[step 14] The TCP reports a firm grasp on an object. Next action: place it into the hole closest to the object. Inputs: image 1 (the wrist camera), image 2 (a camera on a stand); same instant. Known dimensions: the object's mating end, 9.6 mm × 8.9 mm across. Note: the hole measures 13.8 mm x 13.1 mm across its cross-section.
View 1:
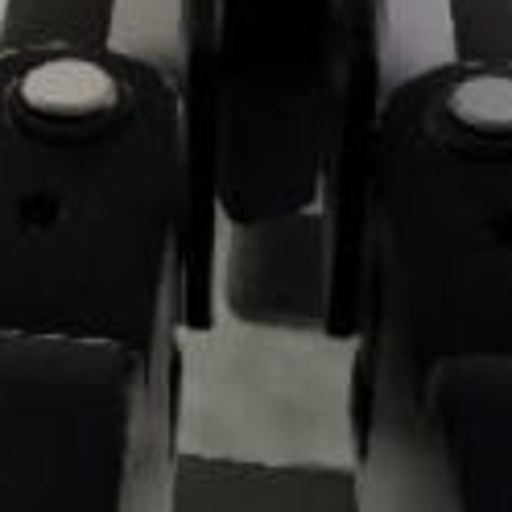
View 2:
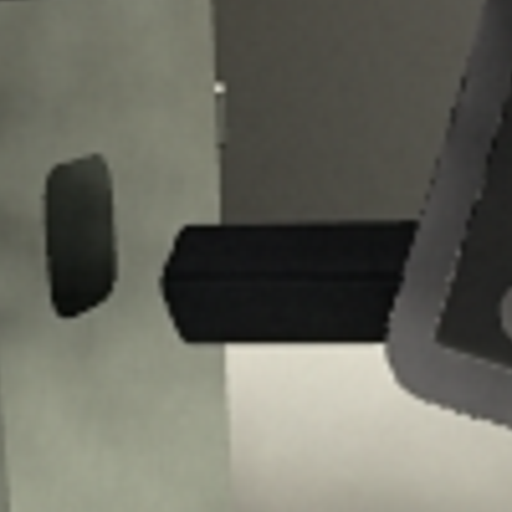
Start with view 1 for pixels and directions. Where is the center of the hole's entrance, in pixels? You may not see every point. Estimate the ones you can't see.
[300, 270]
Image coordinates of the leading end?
[260, 183]
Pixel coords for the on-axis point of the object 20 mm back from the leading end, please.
[267, 64]
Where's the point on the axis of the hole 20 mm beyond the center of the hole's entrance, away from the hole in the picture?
[316, 151]
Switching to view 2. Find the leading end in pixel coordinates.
[179, 285]
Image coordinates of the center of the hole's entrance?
[82, 236]
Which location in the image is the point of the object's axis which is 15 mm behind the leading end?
[348, 281]
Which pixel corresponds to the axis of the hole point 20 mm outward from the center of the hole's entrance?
[316, 246]
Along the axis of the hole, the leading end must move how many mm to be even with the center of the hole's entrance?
6 mm
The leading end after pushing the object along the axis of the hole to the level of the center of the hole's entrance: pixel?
[107, 282]
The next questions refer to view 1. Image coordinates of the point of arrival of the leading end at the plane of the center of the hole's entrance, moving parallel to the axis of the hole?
[257, 220]
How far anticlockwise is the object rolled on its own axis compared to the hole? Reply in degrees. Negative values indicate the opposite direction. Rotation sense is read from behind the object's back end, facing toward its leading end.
29
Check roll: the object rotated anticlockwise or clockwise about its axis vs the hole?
Anticlockwise
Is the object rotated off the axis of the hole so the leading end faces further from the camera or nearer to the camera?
Further
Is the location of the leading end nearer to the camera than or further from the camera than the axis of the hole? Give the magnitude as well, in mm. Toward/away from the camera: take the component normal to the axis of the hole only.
Further, 5 mm
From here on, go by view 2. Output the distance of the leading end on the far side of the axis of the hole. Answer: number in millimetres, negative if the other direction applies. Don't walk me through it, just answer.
6
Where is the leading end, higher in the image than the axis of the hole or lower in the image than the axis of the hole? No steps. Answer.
Lower
